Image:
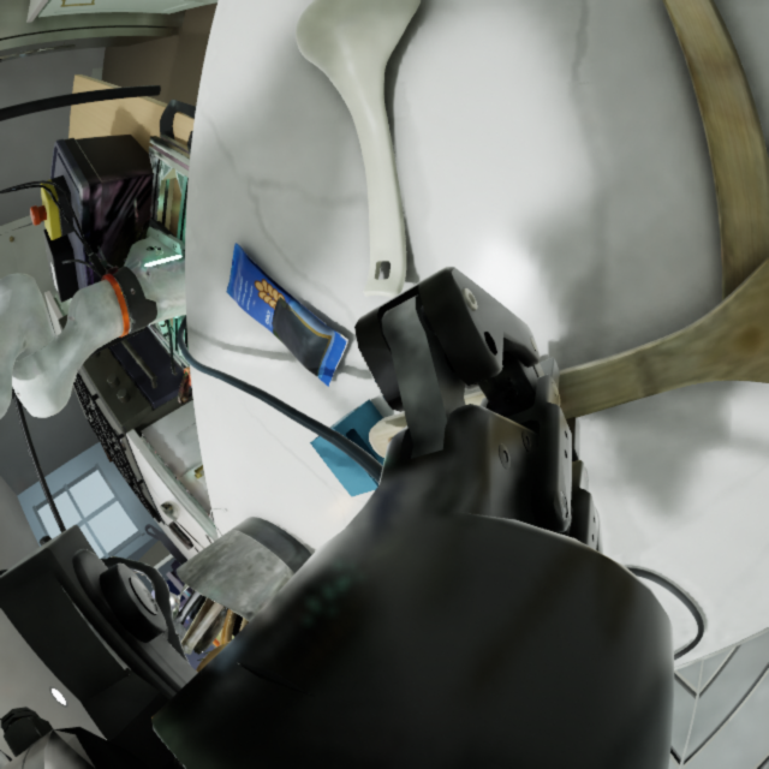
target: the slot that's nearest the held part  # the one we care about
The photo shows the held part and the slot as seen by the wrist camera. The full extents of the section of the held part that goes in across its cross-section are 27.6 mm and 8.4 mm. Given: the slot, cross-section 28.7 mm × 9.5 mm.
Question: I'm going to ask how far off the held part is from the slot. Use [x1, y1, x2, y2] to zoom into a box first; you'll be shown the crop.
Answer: [290, 390, 420, 520]
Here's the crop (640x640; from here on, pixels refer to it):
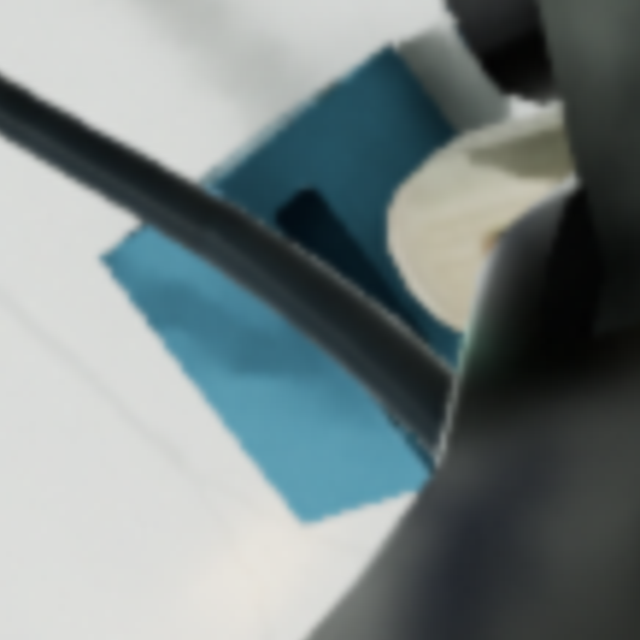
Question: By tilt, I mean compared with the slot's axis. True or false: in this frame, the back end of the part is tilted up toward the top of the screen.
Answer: False
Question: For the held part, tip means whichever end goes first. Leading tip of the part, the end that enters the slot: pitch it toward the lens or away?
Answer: Away
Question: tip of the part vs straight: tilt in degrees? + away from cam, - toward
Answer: -5°
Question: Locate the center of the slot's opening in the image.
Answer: (353, 282)
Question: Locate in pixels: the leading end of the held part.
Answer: (414, 259)
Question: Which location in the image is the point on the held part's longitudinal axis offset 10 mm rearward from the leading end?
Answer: (468, 247)
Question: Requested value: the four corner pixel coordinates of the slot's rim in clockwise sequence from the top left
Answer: (269, 216), (311, 180), (434, 345), (394, 385)
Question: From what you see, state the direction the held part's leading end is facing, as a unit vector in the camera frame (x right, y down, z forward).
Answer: [-0.71, 0.25, 0.66]
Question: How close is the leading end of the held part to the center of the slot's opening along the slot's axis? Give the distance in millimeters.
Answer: 14.8 mm
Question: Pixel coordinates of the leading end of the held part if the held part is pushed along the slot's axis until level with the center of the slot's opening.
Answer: (353, 289)
